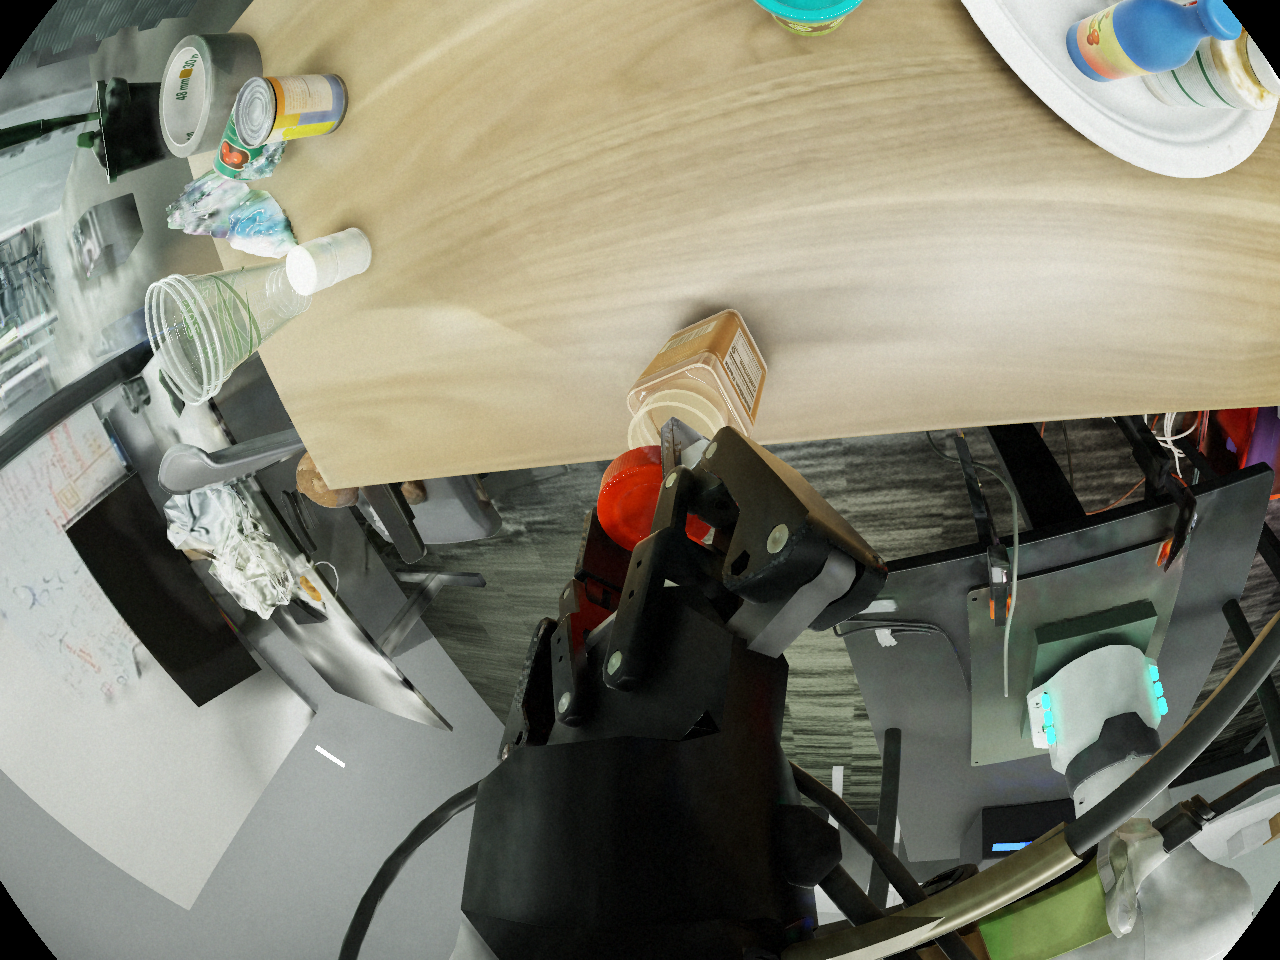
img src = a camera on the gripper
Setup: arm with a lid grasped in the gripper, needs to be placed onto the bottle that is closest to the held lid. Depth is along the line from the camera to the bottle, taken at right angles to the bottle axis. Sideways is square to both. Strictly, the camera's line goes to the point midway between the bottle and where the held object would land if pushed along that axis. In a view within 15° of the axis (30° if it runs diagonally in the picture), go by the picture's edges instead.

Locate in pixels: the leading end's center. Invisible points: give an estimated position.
(657, 492)

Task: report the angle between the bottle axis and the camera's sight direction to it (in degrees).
34

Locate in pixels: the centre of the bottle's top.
(673, 445)

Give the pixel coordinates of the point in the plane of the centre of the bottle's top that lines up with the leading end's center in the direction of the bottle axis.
(662, 481)

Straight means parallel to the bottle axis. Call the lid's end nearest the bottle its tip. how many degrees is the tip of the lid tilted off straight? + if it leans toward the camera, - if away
-6°

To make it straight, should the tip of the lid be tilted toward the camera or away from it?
The tip should be tilted 6° toward the camera.

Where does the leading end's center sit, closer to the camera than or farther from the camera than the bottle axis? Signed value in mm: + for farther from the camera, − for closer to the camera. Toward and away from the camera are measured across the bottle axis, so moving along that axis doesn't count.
+18.0

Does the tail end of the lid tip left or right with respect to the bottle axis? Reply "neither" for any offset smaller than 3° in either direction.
Right

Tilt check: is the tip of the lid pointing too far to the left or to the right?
left

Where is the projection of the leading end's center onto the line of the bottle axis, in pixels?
(668, 455)

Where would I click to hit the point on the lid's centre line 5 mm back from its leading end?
(656, 499)

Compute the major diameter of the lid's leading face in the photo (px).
112

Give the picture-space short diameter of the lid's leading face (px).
89
